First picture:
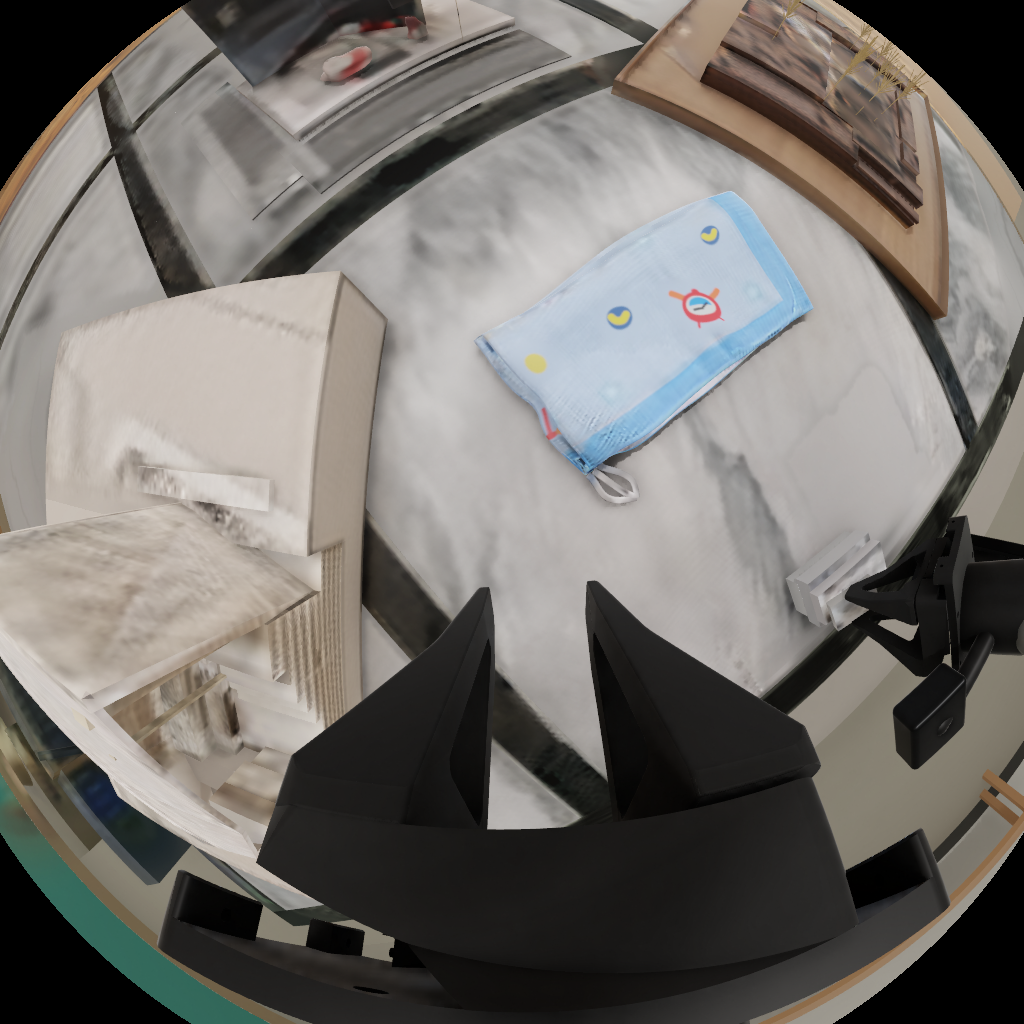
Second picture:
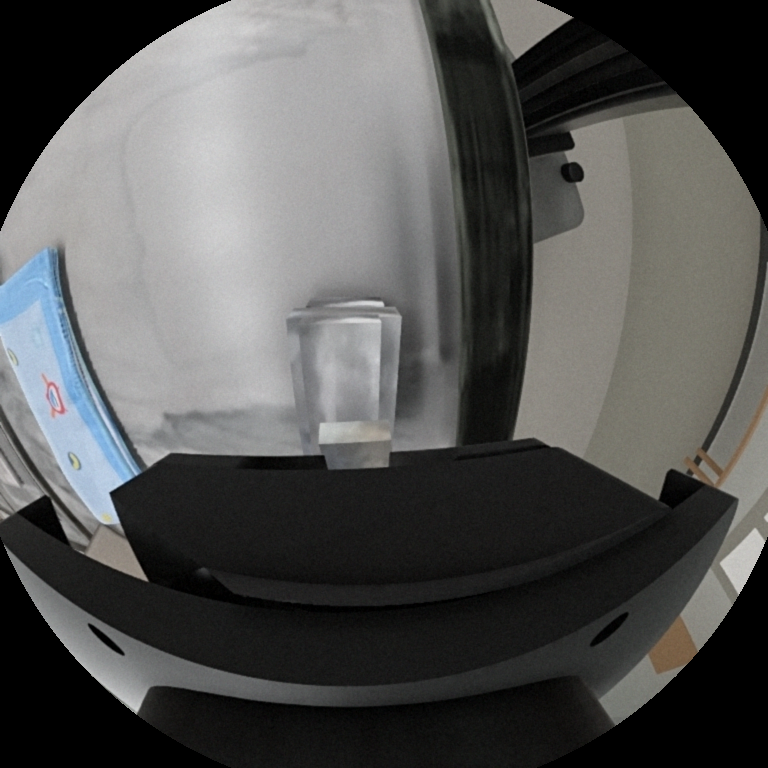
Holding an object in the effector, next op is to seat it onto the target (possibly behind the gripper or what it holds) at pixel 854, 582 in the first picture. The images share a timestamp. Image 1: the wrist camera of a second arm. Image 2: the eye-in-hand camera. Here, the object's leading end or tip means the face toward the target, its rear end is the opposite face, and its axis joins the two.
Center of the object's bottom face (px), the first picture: x=851, y=600
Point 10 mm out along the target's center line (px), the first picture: x=862, y=585
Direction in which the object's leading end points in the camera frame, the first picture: [0.26, -0.22, 0.94]
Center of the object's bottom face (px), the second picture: x=357, y=453
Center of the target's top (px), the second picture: x=343, y=417
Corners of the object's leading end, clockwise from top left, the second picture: x=319, y=423, x=388, y=419, x=386, y=475, x=335, y=478
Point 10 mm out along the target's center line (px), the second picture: x=342, y=433
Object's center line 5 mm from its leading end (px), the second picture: x=358, y=463
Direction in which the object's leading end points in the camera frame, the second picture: [-0.09, -0.69, 0.72]
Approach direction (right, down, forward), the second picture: [-0.11, -0.48, 0.87]
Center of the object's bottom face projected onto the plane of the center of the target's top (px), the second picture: x=357, y=442
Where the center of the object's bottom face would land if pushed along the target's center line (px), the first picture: x=845, y=597
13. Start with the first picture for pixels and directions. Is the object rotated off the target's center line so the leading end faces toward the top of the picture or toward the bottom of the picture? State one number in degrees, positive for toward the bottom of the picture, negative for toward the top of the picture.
-11
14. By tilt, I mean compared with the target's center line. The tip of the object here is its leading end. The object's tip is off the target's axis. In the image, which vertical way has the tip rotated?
Up
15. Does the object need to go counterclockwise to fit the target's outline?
No
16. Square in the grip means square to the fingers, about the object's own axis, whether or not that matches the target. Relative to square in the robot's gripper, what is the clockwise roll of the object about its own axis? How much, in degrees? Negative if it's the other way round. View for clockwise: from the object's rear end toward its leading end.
-1
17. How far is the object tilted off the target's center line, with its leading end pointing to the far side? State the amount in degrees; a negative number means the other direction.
10
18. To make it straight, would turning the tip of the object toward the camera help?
Yes
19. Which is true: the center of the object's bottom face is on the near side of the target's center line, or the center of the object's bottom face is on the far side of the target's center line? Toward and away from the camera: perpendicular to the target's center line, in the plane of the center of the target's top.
Near side
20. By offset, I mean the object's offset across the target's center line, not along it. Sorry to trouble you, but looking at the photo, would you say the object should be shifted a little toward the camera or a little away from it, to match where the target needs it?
away
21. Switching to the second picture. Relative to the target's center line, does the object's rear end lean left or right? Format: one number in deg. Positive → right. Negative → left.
0
